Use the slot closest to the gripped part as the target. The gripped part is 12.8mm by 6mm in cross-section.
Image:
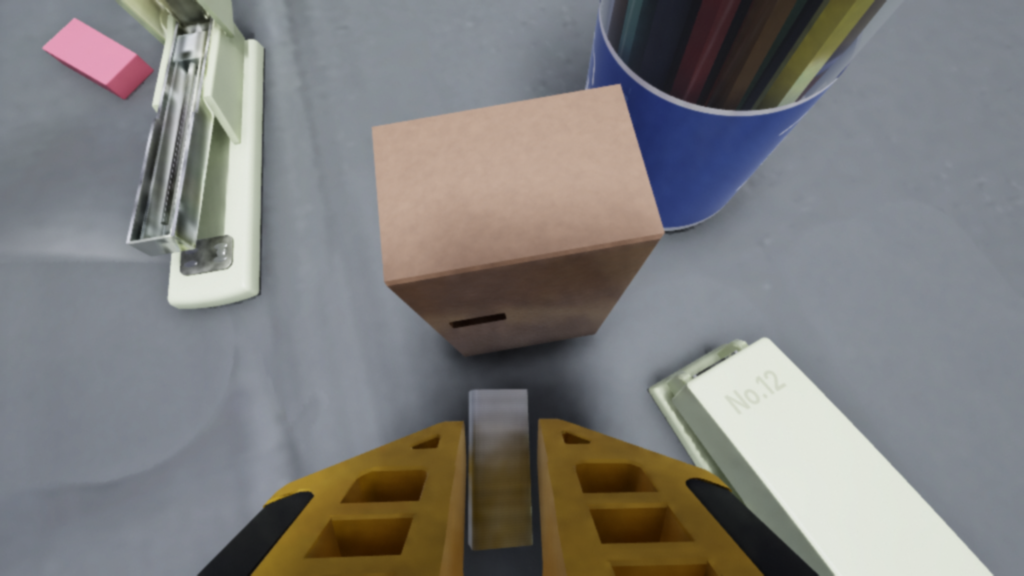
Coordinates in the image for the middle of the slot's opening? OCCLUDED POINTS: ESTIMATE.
(478, 320)
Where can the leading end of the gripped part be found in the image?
(498, 390)
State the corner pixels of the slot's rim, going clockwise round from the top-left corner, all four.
(448, 322), (504, 312), (506, 319), (453, 328)
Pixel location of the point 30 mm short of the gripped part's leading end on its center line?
(500, 536)
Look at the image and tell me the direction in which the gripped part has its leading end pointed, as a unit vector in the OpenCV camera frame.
[-0.03, -0.95, 0.30]
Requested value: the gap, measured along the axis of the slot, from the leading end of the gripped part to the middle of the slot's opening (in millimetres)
17 mm
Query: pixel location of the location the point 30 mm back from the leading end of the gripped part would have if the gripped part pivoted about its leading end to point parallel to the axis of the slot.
(519, 534)
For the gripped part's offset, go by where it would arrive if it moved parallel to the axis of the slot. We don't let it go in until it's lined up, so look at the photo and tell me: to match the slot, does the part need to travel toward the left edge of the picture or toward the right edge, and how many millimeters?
Toward the left edge, 2 mm
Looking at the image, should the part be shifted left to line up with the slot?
Yes
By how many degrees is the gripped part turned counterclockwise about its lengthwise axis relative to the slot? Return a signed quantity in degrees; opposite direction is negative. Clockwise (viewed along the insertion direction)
-16.7
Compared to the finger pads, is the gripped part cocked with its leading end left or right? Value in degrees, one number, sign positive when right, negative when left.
-0.6
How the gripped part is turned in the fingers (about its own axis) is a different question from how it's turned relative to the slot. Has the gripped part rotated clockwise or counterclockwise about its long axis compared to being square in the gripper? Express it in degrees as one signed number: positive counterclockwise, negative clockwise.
-12.2
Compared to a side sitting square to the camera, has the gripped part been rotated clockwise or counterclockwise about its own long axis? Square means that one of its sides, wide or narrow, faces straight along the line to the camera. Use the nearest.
clockwise
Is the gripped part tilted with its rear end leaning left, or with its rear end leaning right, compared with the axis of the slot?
left
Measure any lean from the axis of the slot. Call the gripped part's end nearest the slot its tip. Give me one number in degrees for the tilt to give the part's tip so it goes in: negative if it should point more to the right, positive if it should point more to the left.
+7.9°
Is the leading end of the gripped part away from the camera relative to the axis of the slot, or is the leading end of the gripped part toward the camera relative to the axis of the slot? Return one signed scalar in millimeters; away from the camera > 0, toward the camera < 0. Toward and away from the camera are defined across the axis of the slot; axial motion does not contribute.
0
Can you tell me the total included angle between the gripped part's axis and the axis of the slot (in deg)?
7.9°
